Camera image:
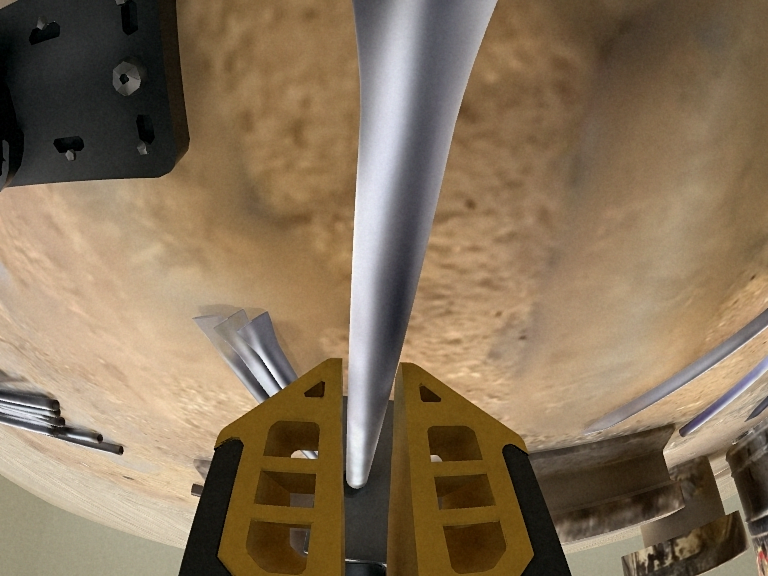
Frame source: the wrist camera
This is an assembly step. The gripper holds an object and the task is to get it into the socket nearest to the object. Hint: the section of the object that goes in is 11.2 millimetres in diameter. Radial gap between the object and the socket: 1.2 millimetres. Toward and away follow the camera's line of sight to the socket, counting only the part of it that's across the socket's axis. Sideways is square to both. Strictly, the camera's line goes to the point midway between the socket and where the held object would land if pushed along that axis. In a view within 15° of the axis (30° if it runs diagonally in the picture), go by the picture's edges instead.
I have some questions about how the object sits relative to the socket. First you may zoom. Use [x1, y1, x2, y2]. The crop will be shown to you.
[310, 420, 410, 520]
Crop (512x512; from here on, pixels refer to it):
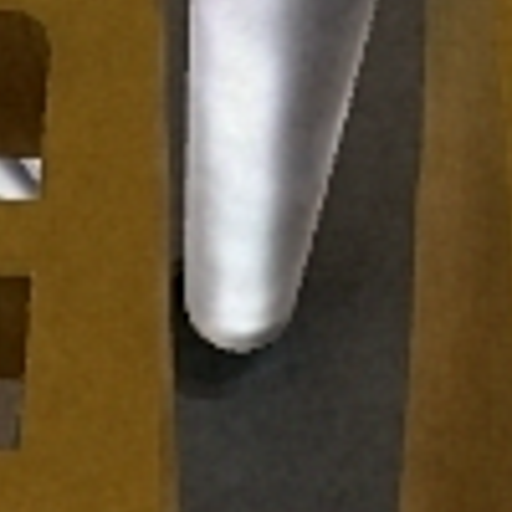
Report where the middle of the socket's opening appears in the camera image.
(209, 325)
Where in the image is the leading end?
(239, 299)
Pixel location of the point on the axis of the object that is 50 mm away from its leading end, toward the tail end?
(256, 180)
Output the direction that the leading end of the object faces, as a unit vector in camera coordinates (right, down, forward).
[-0.09, 0.64, 0.76]
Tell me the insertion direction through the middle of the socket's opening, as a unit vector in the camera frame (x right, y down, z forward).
[0.05, 0.71, 0.70]
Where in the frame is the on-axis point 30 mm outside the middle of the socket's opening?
(169, 236)
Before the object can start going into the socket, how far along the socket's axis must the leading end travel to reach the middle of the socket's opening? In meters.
0.0010 m
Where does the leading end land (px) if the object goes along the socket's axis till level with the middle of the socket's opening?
(240, 302)
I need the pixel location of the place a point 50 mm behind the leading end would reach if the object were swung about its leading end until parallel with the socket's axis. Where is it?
(174, 127)
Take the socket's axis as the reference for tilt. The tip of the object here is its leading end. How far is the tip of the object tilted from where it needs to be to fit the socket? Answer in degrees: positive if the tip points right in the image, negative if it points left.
-5°
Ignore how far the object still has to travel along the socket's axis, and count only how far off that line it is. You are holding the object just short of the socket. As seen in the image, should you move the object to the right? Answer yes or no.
No
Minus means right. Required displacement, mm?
4.0 mm
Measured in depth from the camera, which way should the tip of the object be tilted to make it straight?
Toward the camera
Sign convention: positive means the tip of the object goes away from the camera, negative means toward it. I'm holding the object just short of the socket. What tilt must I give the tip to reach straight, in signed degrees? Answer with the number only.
-8
